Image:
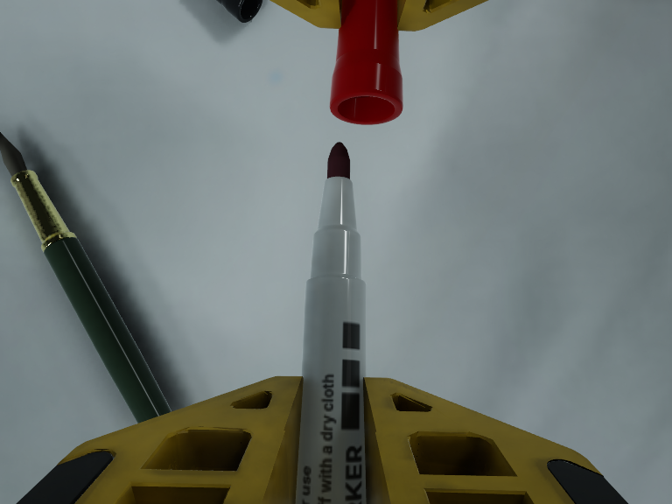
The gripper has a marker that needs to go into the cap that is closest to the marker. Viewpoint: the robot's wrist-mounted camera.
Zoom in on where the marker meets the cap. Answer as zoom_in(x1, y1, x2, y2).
zoom_in(220, 60, 470, 310)
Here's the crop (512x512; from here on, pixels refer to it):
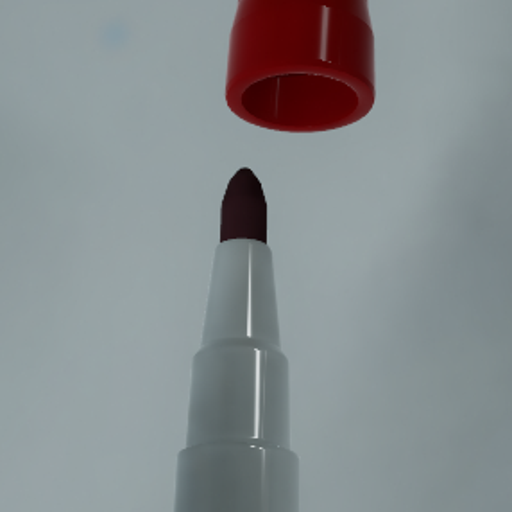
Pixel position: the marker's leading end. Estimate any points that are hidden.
(244, 169)
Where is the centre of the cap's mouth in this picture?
(299, 102)
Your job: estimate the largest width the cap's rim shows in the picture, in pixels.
112 px
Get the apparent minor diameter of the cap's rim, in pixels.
51 px
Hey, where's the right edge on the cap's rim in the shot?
(356, 104)
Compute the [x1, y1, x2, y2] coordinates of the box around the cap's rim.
[244, 75, 356, 126]
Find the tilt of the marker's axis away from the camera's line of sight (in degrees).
62°
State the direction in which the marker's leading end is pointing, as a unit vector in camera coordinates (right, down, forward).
[0.02, -0.96, 0.28]
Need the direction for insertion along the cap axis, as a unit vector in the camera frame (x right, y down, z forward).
[0.04, -0.98, 0.19]
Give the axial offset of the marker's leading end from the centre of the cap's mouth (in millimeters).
3.5 mm
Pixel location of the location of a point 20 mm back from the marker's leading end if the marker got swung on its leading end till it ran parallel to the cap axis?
(235, 367)
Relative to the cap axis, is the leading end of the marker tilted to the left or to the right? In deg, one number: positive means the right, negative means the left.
-1
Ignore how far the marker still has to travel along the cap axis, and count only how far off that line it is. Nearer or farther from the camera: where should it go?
nearer
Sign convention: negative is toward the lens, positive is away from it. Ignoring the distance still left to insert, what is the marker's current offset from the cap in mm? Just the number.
8.0
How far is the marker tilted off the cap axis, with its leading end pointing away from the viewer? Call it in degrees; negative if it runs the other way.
+6
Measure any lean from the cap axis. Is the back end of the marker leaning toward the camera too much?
Yes
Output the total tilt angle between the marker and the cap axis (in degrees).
6°
